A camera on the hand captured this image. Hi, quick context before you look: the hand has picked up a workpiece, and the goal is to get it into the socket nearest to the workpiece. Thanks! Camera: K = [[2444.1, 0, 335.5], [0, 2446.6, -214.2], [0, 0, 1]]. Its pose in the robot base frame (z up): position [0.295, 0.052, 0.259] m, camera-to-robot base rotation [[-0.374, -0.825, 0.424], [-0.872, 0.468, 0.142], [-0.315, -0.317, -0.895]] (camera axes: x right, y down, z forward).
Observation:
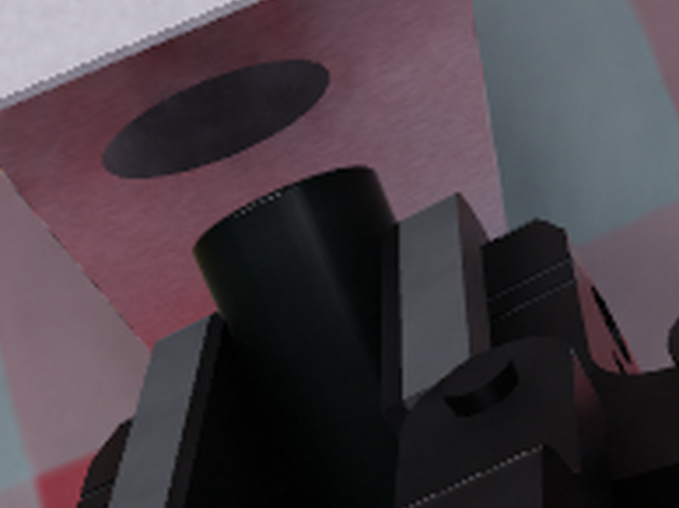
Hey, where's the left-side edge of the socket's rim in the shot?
(103, 167)
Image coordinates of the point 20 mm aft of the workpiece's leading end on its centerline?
(384, 443)
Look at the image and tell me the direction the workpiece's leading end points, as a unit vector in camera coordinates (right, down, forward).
[-0.40, -0.85, 0.35]
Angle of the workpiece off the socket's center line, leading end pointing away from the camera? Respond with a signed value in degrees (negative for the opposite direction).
-4.5
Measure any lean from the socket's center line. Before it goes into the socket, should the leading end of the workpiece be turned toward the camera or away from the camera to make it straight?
away
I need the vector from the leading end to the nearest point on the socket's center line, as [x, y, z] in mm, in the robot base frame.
[0.0, 0.1, 8.5]
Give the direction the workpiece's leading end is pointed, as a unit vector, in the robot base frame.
[1.00, 0.00, 0.08]
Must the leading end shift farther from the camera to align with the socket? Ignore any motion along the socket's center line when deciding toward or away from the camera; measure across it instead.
no
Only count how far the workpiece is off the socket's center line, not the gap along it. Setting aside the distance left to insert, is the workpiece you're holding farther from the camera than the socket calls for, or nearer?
Farther
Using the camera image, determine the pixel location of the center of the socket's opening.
(217, 120)
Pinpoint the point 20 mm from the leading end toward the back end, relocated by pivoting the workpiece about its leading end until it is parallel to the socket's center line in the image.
(378, 442)
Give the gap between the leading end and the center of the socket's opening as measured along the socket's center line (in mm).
6.2 mm
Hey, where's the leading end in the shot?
(283, 209)
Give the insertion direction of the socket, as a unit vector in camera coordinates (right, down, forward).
[-0.37, -0.82, 0.42]
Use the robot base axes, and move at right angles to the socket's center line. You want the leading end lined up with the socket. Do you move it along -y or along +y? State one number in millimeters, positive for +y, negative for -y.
0.1
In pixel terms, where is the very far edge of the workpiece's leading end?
(290, 228)
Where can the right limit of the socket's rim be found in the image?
(329, 74)
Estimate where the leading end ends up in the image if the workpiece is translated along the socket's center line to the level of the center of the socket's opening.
(255, 140)
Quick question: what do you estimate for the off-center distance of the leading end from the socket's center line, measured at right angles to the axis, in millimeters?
8.5 mm
